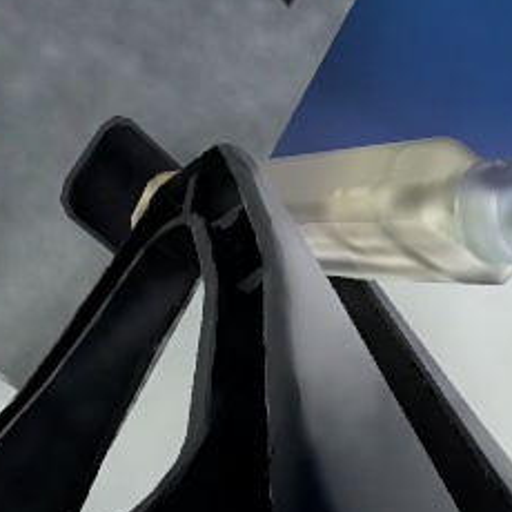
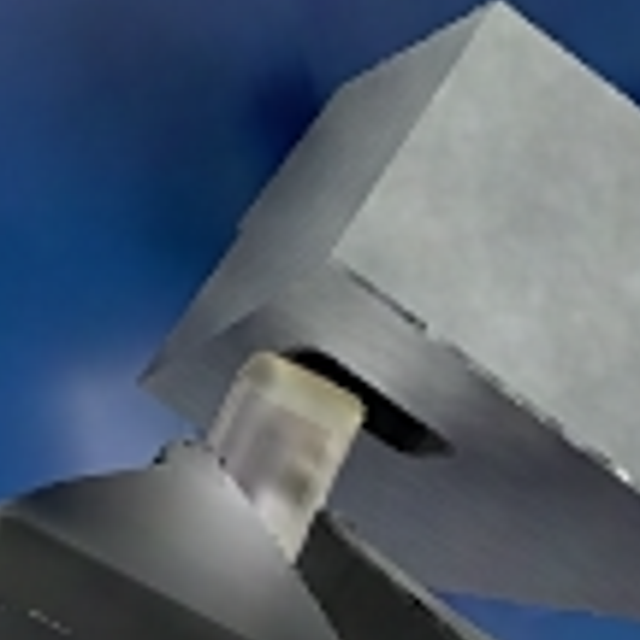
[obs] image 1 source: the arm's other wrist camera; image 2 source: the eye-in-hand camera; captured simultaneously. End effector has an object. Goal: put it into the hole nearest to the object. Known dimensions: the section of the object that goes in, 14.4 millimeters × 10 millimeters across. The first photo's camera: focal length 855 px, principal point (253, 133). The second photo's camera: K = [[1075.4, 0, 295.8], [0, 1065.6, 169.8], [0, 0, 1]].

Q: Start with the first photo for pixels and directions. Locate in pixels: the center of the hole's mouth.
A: (136, 198)
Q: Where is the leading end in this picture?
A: (174, 223)
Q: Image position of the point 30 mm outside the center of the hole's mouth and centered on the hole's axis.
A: (287, 202)
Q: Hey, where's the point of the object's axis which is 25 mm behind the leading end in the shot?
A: (282, 219)
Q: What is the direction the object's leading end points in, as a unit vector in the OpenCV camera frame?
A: [-0.59, 0.10, 0.80]
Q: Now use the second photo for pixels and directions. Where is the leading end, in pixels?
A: (307, 377)
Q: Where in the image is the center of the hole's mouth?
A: (361, 404)
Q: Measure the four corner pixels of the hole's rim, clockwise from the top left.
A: (273, 363), (314, 344), (458, 450), (402, 456)
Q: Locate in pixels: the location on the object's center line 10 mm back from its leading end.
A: (268, 458)
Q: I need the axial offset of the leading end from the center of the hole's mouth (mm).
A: 1
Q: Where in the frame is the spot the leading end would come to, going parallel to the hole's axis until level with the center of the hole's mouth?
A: (312, 370)
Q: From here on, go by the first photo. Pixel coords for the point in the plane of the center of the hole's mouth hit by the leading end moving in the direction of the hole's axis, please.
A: (169, 223)
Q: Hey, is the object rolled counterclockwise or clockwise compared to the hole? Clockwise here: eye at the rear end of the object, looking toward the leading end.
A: counterclockwise
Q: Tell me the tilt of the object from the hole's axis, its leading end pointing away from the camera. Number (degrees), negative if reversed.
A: 6
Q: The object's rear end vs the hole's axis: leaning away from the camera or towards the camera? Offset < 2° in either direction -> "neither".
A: towards
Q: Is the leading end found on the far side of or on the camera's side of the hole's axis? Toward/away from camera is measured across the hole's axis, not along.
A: far side
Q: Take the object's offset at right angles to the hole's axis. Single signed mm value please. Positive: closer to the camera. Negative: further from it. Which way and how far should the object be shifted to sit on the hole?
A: 6
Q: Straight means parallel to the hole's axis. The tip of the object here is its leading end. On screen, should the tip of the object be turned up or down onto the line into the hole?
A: up
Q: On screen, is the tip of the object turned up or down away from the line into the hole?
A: down
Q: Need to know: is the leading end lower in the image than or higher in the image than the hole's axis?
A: lower
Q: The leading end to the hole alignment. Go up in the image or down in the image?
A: up
